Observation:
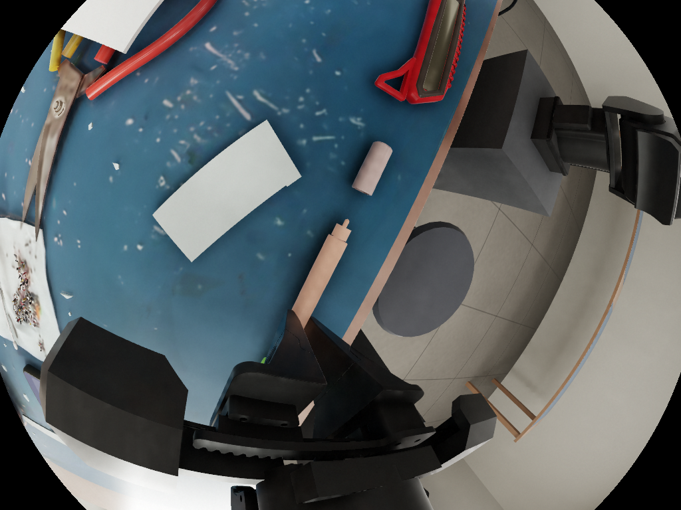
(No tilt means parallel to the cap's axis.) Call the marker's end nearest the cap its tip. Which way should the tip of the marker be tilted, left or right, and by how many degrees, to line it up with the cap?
Left, 1.5 degrees
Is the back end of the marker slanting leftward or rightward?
It slants leftward.
